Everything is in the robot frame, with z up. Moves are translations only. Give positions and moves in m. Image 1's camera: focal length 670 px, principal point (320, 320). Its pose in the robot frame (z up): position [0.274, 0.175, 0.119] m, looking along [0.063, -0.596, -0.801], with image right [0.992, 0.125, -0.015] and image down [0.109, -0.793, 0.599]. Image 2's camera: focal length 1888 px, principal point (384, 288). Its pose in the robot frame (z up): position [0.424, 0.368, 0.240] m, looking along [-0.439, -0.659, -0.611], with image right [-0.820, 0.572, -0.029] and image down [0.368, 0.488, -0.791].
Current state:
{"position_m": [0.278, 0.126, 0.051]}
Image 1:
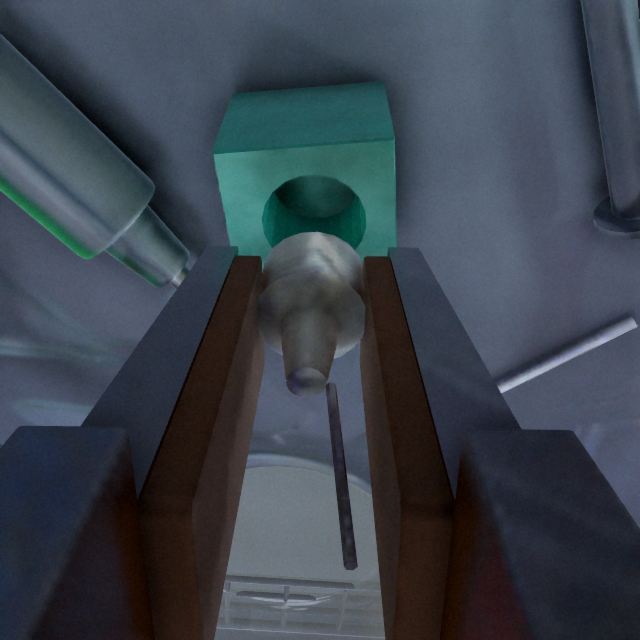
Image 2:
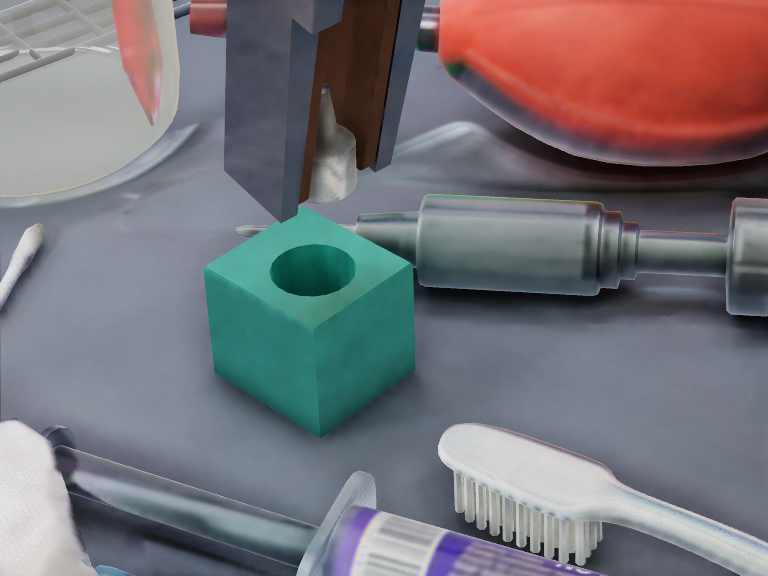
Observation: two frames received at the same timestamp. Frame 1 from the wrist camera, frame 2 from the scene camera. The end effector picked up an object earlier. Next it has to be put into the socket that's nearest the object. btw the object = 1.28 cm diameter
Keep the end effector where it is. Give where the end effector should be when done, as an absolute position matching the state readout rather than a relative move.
[0.278, 0.126, 0.051]
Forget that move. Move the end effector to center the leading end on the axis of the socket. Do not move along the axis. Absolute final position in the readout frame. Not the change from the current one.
[0.278, 0.122, 0.051]
